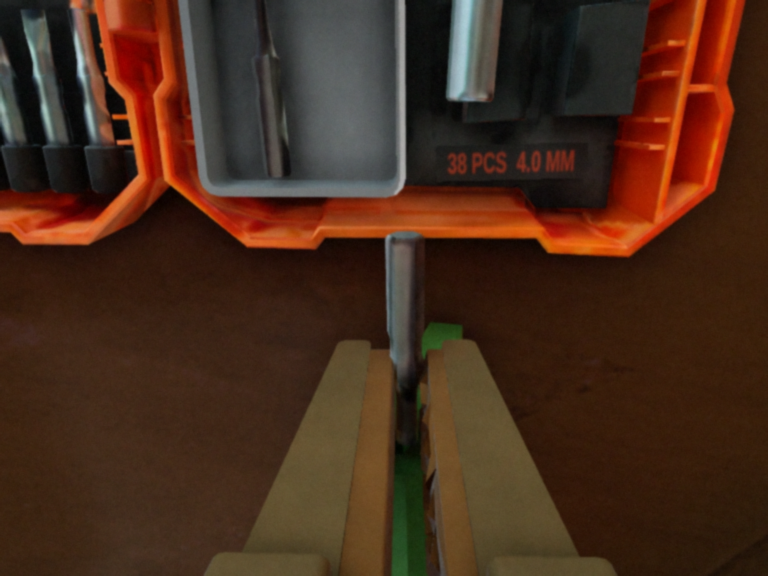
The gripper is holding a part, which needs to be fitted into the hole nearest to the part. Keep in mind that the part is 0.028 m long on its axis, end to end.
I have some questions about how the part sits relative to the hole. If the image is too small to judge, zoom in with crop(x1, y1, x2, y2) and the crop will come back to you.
crop(290, 276, 590, 576)
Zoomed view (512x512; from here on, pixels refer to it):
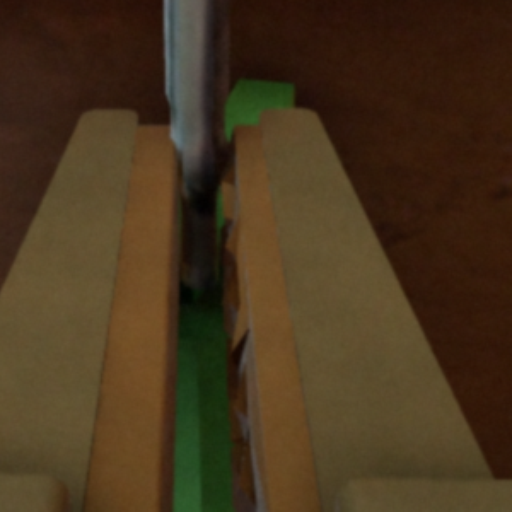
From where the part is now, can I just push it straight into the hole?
Not yet. Move the part 2.0 mm to the left and 3.0 mm away from the viewer. Then slide it straight in.
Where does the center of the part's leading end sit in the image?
(199, 281)
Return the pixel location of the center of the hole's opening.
(174, 282)
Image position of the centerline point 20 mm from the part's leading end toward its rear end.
(197, 41)
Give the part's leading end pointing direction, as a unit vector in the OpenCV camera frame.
[0.02, 0.94, 0.33]
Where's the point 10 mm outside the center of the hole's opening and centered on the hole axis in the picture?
(170, 176)
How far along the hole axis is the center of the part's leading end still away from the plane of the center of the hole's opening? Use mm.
2.4 mm
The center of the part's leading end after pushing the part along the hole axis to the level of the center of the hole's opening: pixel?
(200, 306)
